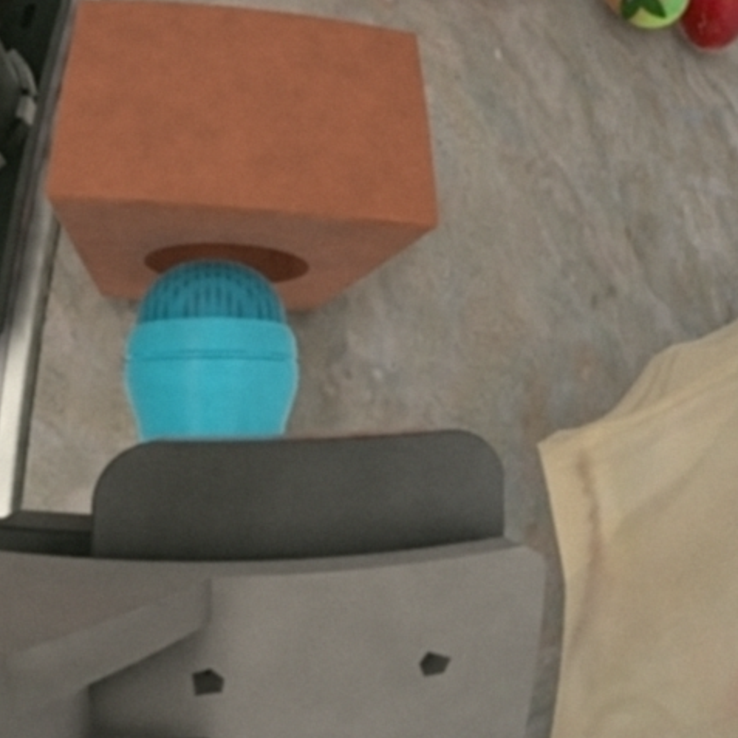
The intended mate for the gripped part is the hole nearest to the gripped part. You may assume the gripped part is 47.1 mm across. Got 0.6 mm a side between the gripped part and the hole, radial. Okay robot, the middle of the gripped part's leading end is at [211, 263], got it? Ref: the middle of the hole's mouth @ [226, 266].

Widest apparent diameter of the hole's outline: 167 px
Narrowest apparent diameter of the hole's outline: 42 px
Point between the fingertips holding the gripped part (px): [209, 607]
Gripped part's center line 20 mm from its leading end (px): [211, 333]
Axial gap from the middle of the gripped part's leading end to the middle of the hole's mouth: 0.3 mm
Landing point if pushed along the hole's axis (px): [211, 262]
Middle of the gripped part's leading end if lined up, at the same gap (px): [226, 268]
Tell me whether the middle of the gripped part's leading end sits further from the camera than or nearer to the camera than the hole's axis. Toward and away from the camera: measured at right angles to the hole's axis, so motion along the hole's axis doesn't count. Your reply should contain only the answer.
Nearer
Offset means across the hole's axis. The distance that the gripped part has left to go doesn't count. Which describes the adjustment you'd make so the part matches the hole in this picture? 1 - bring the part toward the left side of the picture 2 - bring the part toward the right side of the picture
2
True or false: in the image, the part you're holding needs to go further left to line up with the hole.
False
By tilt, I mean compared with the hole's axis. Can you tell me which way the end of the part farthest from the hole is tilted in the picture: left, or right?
Right
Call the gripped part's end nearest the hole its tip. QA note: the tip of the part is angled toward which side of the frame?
Left
